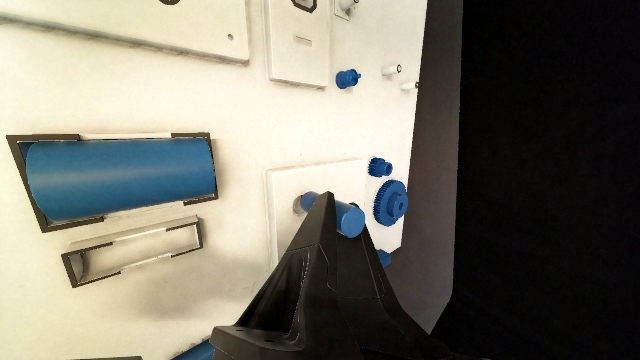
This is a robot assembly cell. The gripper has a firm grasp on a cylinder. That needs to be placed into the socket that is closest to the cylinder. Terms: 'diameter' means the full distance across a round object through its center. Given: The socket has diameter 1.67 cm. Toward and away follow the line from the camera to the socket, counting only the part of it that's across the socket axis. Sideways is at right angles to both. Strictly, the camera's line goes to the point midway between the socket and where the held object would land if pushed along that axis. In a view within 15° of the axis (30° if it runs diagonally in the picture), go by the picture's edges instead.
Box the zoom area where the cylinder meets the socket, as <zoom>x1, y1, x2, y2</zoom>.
<zoom>260, 110, 390, 240</zoom>
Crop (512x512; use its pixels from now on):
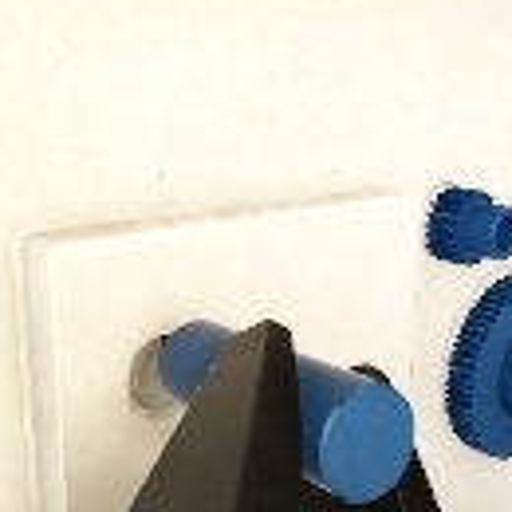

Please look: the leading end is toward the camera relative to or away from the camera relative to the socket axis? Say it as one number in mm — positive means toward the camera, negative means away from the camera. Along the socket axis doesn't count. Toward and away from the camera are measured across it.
11.2

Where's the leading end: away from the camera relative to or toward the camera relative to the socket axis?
Toward

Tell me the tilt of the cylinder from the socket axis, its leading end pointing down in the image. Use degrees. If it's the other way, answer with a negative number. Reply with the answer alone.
0

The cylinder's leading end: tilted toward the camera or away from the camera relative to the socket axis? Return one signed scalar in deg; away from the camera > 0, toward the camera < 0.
9
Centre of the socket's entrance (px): (164, 373)
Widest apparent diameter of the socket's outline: 80 px
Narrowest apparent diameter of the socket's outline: 62 px
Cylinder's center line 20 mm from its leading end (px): (254, 389)
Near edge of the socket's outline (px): (135, 359)
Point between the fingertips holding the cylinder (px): (295, 351)
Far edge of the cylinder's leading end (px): (229, 379)
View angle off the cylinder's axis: 31°
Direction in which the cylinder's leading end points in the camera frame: [-0.50, -0.12, 0.85]
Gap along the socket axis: 21.4 mm
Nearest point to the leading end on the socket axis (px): (225, 405)
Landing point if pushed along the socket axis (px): (136, 333)
